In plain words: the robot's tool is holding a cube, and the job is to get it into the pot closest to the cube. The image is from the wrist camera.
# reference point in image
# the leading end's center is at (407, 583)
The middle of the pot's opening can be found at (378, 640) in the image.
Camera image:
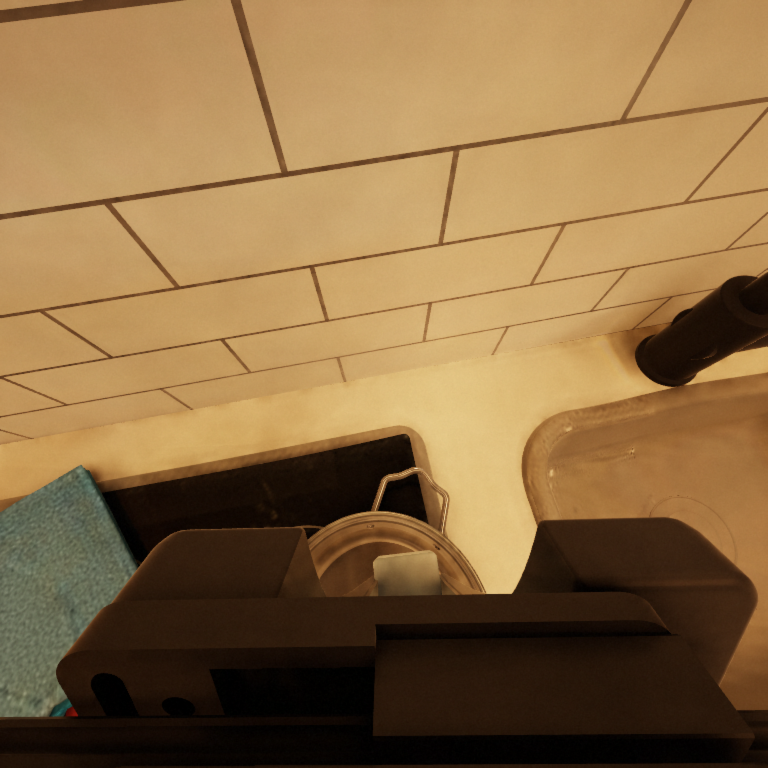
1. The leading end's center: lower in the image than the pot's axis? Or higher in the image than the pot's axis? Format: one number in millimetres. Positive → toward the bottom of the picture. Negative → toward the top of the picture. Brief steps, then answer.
Leading end at (407, 583), pot at (378, 640)
Gap along the axis ≈ 6.5 mm
Pushed straight in, it lands at (406, 581)
Its miss has a component of 58.3 px toward the top of the picture
Scale that way ≈ 2.72 px/mm
Offset = 58.3 / 2.72 = 21.4 mm
So: -21.4
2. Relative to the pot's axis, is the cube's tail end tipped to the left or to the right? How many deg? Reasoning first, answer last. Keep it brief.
Leading end at (407, 583)
20 mm back along its center line: (408, 591)
If it were straight, that would be at (409, 589)
The difference has a component of 1.1 px to the left
At about 2.69 px/mm, that's 1.1 / 2.69 = 0.4 mm
Its tail end leans asin(0.4 / 20) = 1° that way, so its leading end points to the right
So: 1 degree left
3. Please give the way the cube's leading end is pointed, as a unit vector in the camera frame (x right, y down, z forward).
[0.04, 0.37, 0.93]
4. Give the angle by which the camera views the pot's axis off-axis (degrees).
12
